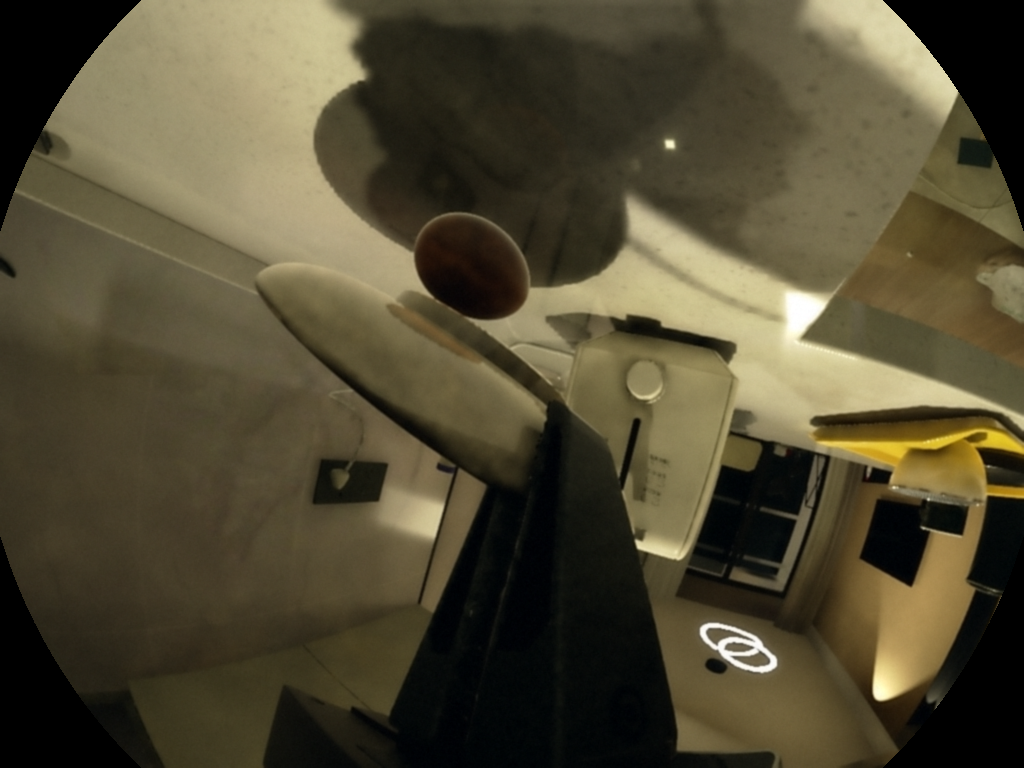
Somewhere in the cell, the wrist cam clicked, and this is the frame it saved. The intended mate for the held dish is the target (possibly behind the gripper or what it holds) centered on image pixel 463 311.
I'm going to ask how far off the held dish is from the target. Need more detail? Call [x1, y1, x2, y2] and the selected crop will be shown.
[320, 210, 640, 530]
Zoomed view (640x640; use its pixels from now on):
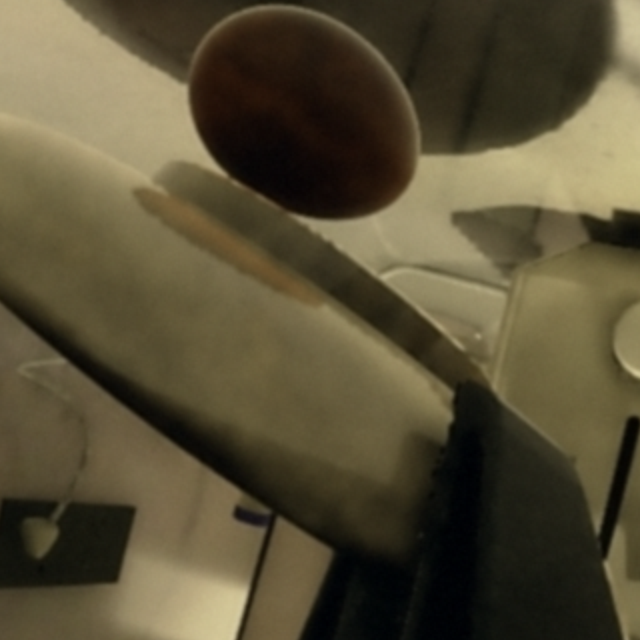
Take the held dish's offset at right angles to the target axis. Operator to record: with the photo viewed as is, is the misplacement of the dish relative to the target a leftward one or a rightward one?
Rightward
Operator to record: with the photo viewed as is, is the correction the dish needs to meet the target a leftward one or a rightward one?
Leftward
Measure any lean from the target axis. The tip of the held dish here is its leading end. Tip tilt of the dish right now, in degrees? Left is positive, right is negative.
-19°
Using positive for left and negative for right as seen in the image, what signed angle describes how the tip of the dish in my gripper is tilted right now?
-19°
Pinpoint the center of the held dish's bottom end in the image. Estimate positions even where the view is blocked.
[332, 287]
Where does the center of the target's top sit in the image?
[286, 202]
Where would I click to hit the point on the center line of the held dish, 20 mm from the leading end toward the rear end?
[276, 363]
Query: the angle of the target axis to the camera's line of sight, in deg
77
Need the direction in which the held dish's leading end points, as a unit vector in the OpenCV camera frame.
[0.58, -0.81, 0.12]
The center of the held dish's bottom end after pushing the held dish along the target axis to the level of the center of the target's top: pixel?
[352, 223]
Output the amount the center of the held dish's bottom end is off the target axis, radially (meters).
0.0149
